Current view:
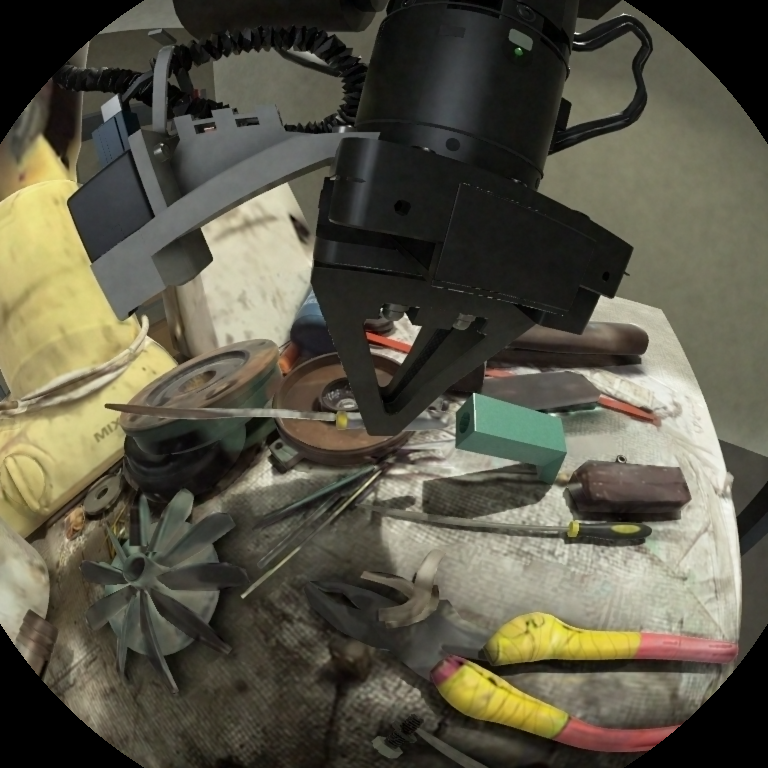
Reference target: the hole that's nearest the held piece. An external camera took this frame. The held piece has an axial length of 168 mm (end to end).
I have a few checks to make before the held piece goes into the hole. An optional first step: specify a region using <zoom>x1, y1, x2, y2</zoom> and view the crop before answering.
<zoom>400, 380, 500, 480</zoom>
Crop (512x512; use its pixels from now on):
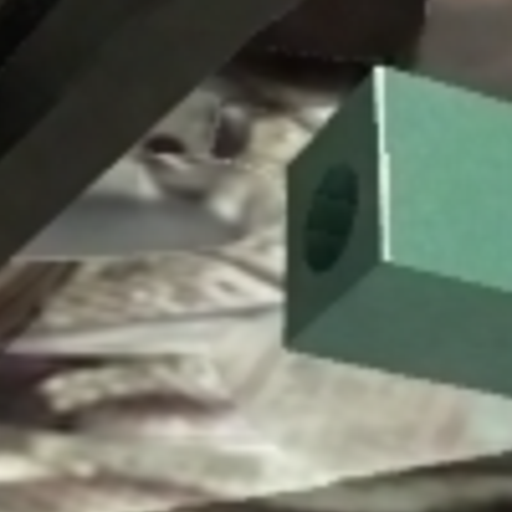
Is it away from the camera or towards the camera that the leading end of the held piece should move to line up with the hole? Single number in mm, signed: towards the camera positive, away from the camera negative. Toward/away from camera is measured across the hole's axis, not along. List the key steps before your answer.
Leading end at (279, 202), hole at (330, 217)
Gap along the axis ≈ 3.7 mm
Pushed straight in, it lands at (315, 211)
Its miss has a component of 16.2 px away from the camera
Scale that way ≈ 4.41 px/mm
Offset = 16.2 / 4.41 = 3.7 mm
So: 3.7
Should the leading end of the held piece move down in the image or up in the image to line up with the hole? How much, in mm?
0.2 mm down
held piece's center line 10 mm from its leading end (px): (180, 203)
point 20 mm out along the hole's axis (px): (126, 166)
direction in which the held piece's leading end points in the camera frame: [0.97, 0.03, 0.25]
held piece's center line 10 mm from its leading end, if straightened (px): (180, 177)
